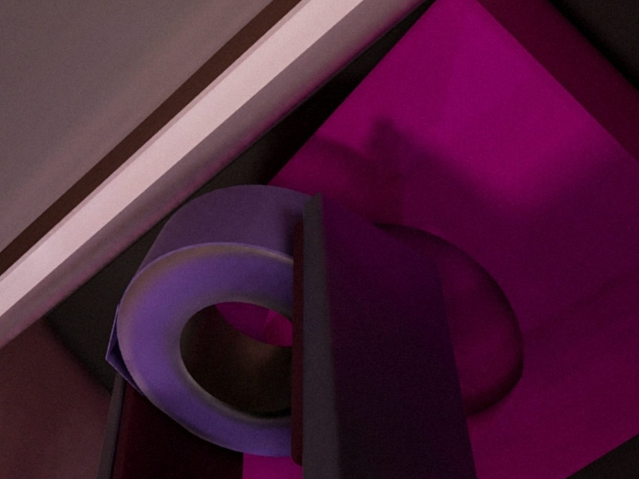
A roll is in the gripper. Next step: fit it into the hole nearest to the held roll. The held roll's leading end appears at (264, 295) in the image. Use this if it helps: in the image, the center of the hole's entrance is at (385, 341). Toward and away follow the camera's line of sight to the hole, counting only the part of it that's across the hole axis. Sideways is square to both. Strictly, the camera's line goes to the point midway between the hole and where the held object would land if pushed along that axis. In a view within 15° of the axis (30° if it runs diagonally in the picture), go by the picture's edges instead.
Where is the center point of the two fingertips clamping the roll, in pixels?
(267, 327)
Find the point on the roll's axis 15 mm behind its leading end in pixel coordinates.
(241, 350)
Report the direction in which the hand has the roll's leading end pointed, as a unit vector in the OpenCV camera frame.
[0.23, -0.59, 0.78]
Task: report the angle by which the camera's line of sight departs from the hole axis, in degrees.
35°
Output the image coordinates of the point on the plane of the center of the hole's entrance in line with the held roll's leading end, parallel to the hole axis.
(302, 254)
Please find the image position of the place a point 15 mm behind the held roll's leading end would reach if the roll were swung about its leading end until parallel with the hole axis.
(226, 336)
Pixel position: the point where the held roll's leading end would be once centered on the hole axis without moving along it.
(354, 388)
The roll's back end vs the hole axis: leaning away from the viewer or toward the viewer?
away
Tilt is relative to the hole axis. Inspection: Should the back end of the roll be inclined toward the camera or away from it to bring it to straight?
The back end should be inclined 3° toward the camera.
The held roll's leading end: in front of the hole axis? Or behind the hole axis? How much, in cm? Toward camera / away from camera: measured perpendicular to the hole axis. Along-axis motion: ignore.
in front, 0.4 cm
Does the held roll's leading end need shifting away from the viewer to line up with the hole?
yes
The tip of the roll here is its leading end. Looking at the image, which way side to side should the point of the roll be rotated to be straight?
Right
